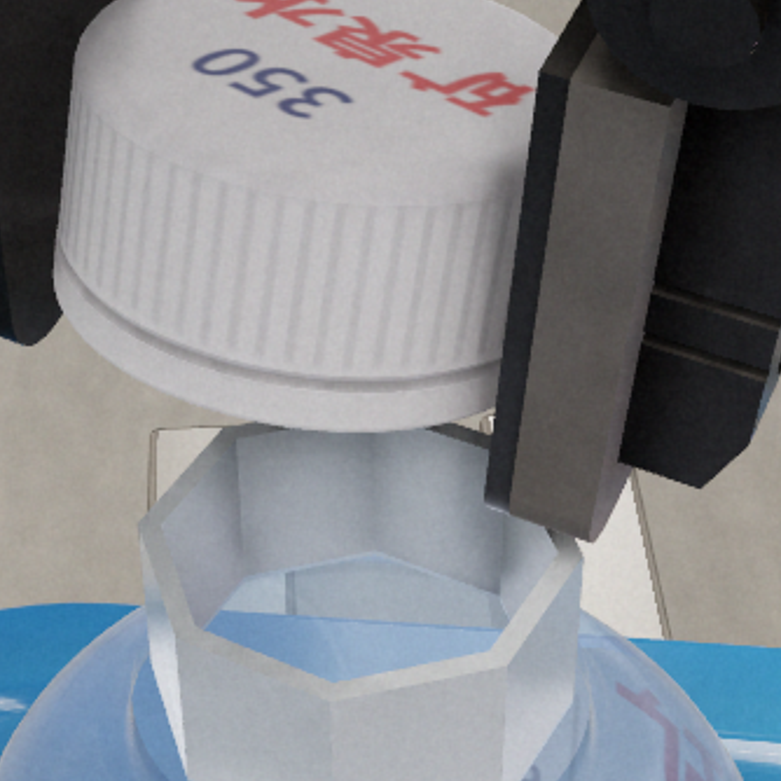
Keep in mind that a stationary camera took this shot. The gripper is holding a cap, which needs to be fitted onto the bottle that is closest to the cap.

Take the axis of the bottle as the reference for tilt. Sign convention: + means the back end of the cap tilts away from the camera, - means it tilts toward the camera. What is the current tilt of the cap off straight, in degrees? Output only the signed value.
+8
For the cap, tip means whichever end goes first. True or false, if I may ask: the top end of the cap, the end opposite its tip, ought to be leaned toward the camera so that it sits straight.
True
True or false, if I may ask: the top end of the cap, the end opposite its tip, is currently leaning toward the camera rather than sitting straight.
False
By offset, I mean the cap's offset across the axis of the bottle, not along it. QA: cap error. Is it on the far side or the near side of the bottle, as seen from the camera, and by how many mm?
Far side, 14.4 mm
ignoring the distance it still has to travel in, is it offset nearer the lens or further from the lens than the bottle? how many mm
further from the lens, 14.4 mm
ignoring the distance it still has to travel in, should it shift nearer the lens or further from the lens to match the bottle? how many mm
nearer the lens, 14.4 mm
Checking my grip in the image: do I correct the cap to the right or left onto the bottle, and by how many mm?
Right, 2.7 mm
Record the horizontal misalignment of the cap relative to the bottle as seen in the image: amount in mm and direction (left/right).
2.7 mm left
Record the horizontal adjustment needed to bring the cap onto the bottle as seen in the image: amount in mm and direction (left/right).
2.7 mm right
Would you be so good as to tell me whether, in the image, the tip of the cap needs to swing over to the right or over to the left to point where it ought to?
It needs to swing 9° over to the right.
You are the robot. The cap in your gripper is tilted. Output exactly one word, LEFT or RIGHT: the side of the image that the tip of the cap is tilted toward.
LEFT
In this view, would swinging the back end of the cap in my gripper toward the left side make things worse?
No
